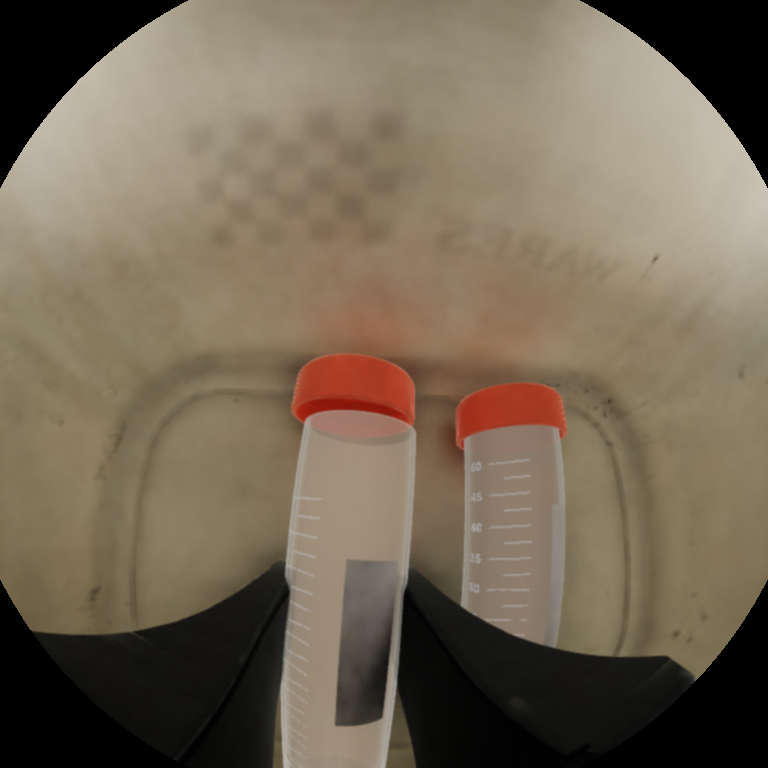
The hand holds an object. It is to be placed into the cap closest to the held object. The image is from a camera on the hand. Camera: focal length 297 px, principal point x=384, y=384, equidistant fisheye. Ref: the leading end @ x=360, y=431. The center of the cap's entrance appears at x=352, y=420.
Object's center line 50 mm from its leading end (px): x=342, y=619
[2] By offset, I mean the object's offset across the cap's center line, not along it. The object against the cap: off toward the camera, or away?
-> toward the camera
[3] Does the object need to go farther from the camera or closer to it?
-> Farther from the camera, by 3 mm.
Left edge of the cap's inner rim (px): x=296, y=414
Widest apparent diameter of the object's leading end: 112 px
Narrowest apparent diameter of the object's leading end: 35 px
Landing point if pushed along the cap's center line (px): x=361, y=417
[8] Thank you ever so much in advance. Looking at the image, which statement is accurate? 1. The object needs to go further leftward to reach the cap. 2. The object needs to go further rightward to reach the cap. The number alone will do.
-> 1
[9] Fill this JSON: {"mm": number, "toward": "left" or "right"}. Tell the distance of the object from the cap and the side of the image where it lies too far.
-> {"mm": 2, "toward": "right"}
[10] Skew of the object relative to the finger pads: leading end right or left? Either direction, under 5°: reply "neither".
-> neither
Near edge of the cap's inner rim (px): x=353, y=398
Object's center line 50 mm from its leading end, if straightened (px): x=345, y=618
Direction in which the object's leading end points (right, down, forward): [0.07, -0.89, 0.46]
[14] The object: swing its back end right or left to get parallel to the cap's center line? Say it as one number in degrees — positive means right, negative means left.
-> 1
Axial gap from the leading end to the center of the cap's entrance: 4 mm
